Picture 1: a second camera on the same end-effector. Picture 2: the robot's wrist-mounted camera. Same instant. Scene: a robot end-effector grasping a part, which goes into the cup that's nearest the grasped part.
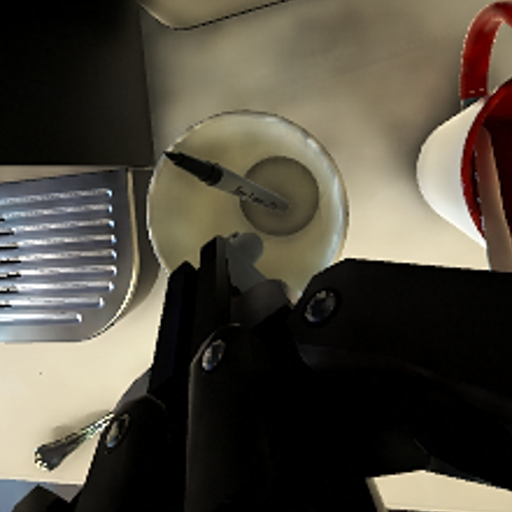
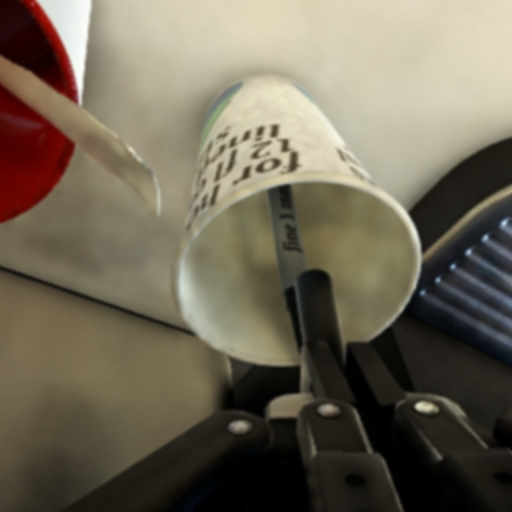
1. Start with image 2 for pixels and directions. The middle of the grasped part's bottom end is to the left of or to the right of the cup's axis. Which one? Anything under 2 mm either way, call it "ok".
Right

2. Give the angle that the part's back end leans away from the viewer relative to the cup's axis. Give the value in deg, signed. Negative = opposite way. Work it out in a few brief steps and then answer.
Leading end at (313, 282)
20 mm back along its center line: (321, 327)
If it were straight, that would be at (324, 326)
The difference has a component of 0.4 px away from the viewer
At about 2.32 px/mm, that's 0.4 / 2.32 = 0.2 mm
Its back end leans asin(0.2 / 20) = 1° that way, so its leading end points toward the viewer
Answer: 1

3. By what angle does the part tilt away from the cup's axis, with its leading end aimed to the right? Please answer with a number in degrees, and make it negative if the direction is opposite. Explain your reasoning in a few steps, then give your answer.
Leading end at (313, 282)
20 mm back along its center line: (321, 327)
If it were straight, that would be at (324, 326)
The difference has a component of 3.8 px to the left
At about 3.36 px/mm, that's 3.8 / 3.36 = 1.1 mm
Its back end leans asin(1.1 / 20) = 3° that way, so its leading end points to the right
Answer: 3

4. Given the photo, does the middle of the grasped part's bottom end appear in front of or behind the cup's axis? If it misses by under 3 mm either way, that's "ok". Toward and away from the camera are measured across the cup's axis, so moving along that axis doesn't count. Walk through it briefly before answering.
Image 2: leading end at (313, 282), cup at (296, 284)
Image 1: leading end at (248, 247), cup at (240, 212)
Let g be the gap along the axis, d the offset away from image 2's camera, and s the offset to the right in image 2
s ≈ 5.6 mm
In image 2 it looks 0.9 mm out along the axis: 0.67 g + 0.75 d - 0.01 s = 0.9
In image 1 it looks 13.2 mm across the axis (down is positive): -0.89 d + 0.47 s = 13.2
Solving: g = 14.7 mm, d = -11.9 mm
Answer: In front
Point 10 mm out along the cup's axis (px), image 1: (234, 215)
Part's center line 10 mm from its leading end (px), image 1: (243, 252)
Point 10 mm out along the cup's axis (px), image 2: (300, 303)
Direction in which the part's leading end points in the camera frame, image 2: [-0.01, -0.67, 0.74]
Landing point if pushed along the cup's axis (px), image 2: (305, 255)
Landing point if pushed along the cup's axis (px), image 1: (256, 240)

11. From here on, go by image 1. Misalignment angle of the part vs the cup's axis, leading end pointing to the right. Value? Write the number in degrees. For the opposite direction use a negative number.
-1
